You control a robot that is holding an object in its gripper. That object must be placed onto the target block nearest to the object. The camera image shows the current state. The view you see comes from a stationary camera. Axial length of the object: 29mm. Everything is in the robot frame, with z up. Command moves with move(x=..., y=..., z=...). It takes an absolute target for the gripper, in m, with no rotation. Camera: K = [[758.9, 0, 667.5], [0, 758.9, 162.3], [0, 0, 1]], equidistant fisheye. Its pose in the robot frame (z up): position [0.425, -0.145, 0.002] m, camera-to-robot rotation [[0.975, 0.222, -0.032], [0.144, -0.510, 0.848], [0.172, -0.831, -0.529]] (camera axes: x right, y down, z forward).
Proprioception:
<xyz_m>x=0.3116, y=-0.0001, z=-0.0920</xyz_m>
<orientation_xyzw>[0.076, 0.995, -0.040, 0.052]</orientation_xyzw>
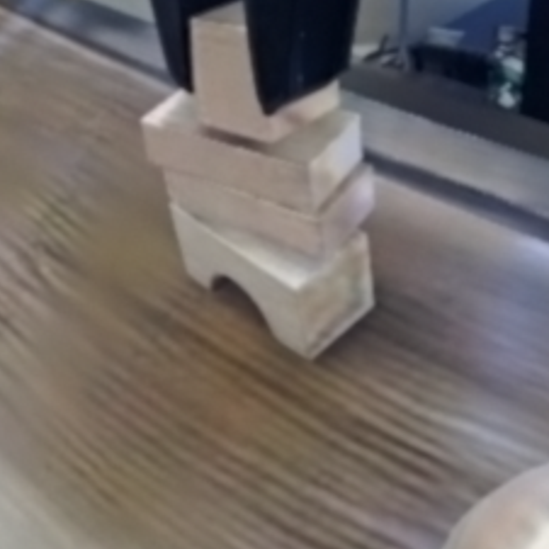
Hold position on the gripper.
move(x=0.3116, y=-0.0001, z=-0.0920)
